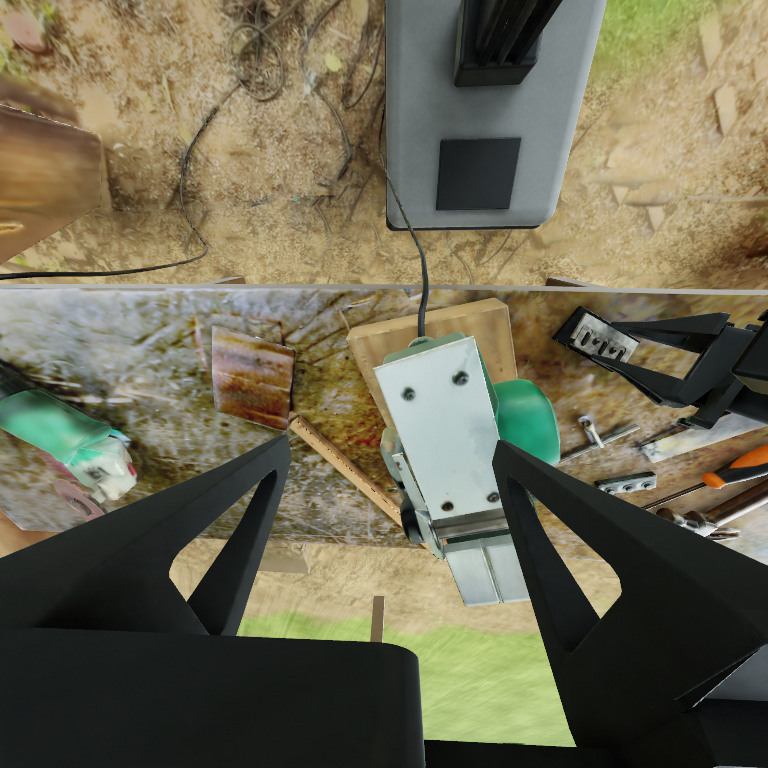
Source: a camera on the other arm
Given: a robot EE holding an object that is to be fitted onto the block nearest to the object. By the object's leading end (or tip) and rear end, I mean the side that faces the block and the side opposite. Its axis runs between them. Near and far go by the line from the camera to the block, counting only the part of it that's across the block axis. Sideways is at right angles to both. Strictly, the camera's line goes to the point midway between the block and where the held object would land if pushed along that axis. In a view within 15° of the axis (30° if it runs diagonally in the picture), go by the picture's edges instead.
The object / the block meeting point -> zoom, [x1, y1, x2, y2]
[520, 290, 650, 420]
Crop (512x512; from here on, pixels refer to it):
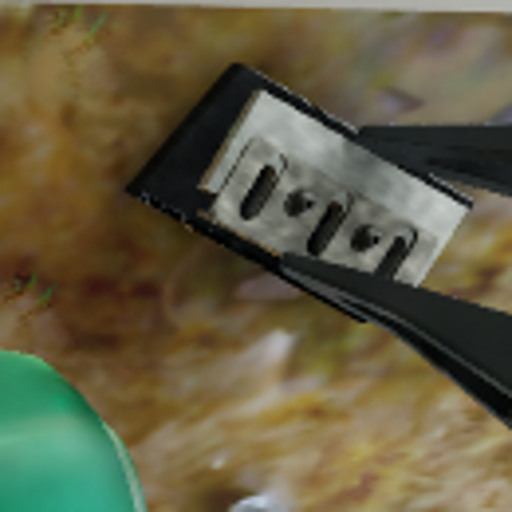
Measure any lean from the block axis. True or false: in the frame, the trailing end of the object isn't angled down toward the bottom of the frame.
True
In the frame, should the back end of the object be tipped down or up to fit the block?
down
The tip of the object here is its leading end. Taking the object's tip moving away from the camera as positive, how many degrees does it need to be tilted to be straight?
6°
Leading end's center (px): (324,207)
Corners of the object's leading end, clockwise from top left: (253,89), (458,206), (389,315), (184,207)
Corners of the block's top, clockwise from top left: (242,65), (480,198), (359,319), (130,200)
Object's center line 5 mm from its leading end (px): (340,209)
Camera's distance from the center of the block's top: 39.5 cm
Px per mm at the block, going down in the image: 4.0
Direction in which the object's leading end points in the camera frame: [-0.14, -0.28, 0.95]
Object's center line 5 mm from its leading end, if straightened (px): (336,213)
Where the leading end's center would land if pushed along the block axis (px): (305,197)
